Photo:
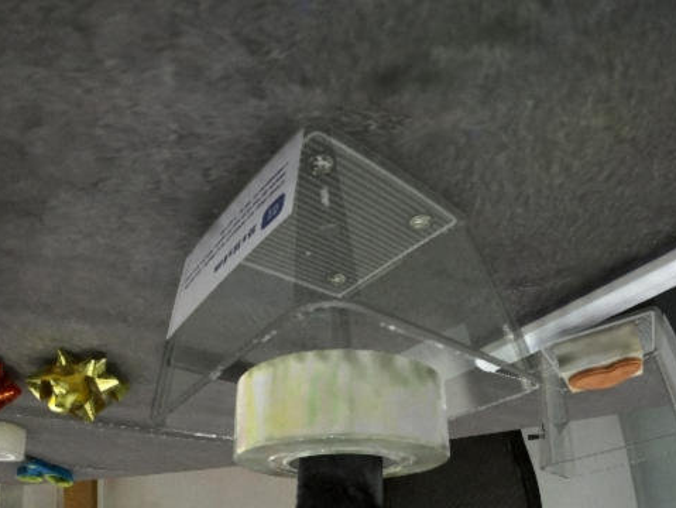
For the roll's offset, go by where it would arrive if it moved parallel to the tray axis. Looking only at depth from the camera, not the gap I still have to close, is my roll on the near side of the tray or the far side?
It's on the near side.
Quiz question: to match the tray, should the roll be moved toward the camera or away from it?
Away from it
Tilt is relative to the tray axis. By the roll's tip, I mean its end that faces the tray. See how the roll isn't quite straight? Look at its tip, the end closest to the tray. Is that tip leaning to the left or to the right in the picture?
Right
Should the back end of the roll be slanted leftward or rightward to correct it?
It should be slanted rightward.
